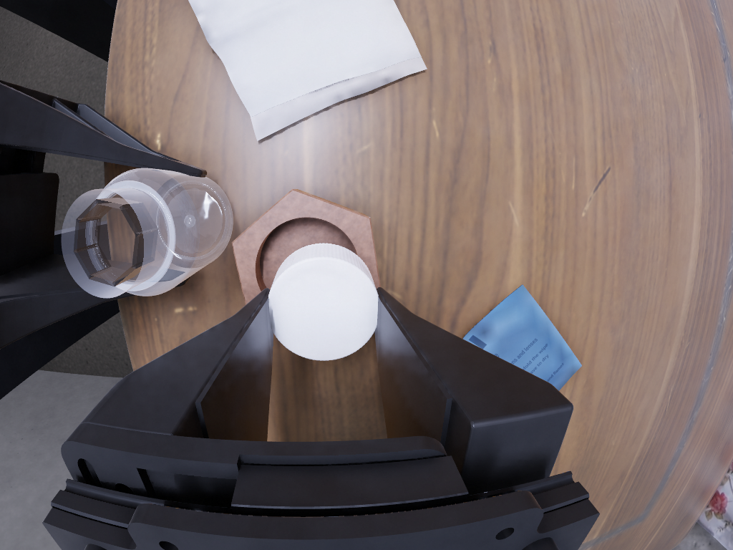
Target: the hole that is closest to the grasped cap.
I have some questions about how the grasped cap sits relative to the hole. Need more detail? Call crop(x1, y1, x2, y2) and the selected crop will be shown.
crop(230, 130, 460, 360)
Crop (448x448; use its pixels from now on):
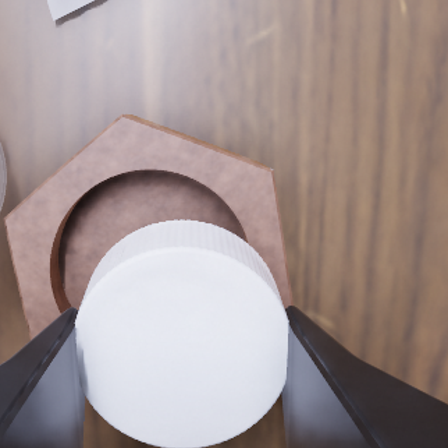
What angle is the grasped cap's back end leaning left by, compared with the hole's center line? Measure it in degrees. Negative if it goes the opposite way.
0
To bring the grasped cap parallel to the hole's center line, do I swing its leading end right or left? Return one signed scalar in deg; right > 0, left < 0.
0
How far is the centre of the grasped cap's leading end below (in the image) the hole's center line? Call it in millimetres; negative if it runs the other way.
5
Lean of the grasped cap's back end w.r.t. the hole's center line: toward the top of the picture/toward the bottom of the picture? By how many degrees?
down, 6 deg
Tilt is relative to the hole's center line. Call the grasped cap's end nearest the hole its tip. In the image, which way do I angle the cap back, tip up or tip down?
Tip down
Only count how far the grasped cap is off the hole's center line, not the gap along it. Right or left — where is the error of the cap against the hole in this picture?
Right
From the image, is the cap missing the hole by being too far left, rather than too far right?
No
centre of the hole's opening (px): (150, 272)
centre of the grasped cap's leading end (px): (182, 315)
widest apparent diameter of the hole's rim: 202 px
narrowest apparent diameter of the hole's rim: 198 px
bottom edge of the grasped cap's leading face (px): (185, 402)
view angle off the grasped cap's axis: 22 deg
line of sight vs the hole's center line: 13 deg
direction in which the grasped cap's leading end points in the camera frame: [-0.11, -0.32, 0.94]
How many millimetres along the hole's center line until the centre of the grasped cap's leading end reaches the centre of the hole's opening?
Hard to tell when looking along the axis: about 9 to 24 mm. A look from the side would help.
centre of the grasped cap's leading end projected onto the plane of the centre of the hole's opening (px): (182, 294)
